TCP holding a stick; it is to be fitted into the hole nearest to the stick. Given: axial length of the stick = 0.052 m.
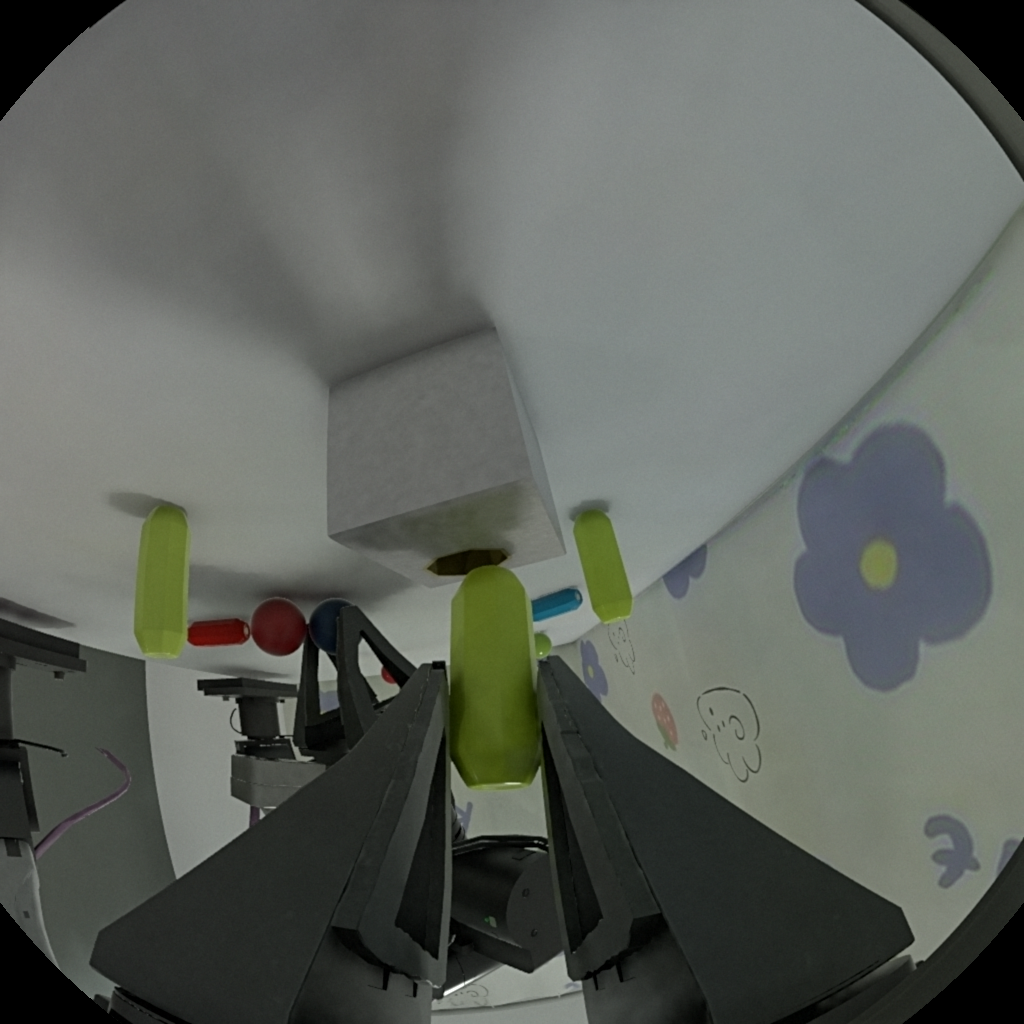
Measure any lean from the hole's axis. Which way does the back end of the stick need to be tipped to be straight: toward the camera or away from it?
The back end needs to be tipped away from the camera.

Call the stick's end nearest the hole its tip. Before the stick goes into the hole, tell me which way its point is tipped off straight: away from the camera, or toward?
Away

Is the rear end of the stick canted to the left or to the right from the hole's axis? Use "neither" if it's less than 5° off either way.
Left

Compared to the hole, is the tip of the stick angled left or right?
Right.
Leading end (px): (490, 579)
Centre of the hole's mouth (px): (467, 563)
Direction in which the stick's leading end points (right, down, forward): [-0.05, -0.74, 0.67]
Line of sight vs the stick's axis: 57°
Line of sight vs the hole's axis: 73°
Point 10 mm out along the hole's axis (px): (473, 600)
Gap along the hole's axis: 5 mm
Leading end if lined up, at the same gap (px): (470, 582)
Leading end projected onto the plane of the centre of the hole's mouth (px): (487, 560)
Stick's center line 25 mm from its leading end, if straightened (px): (509, 675)
